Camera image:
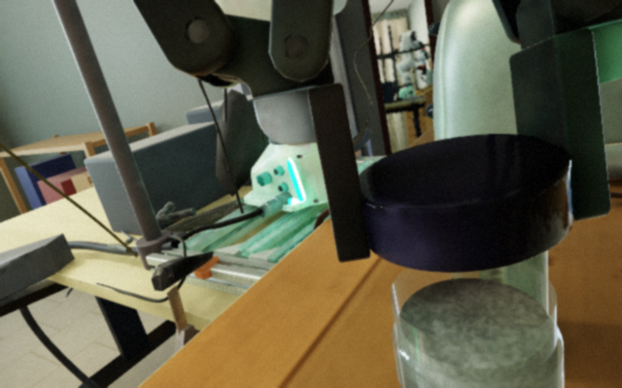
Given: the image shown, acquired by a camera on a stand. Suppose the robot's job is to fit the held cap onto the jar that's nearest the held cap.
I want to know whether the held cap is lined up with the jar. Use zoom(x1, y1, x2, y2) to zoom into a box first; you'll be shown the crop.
zoom(300, 78, 610, 388)
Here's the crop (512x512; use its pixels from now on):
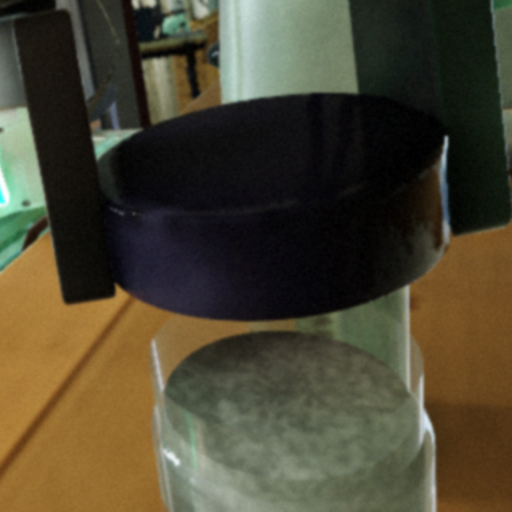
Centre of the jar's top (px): [280, 394]
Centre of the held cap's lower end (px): [262, 231]
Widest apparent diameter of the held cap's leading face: 350 px
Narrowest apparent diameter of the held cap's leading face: 152 px
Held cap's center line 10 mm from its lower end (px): [253, 165]
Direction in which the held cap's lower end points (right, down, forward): [0.25, 0.91, 0.34]
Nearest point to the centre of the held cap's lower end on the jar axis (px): [264, 218]
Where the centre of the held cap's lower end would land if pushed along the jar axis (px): [279, 412]

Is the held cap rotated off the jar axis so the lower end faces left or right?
Right

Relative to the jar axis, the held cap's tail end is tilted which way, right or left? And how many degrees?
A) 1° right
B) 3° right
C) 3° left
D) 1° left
C

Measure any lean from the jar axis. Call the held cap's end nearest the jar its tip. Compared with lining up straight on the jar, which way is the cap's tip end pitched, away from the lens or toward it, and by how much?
Away from the lens, 2°

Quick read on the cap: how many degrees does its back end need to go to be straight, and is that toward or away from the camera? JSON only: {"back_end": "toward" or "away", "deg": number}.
{"back_end": "away", "deg": 2}

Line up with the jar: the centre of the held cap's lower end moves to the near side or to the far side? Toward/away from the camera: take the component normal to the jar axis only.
Far side

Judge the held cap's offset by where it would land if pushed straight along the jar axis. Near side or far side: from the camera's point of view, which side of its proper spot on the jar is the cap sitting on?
Near side
